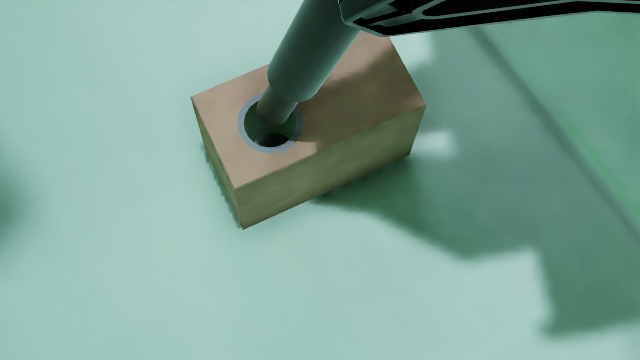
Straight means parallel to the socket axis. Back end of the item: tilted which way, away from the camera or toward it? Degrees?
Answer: Toward the camera, 3.7°
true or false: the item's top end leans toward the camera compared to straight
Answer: true
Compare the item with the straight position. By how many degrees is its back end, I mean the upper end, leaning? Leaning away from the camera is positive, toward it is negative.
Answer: -3.7°
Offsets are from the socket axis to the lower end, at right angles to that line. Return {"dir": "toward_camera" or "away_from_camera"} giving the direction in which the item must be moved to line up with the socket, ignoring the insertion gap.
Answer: {"dir": "toward_camera"}
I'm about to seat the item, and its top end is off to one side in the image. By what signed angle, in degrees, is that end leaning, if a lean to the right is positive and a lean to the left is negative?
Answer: 13.1°
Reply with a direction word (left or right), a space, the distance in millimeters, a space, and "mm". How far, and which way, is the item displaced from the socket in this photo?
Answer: right 0.6 mm
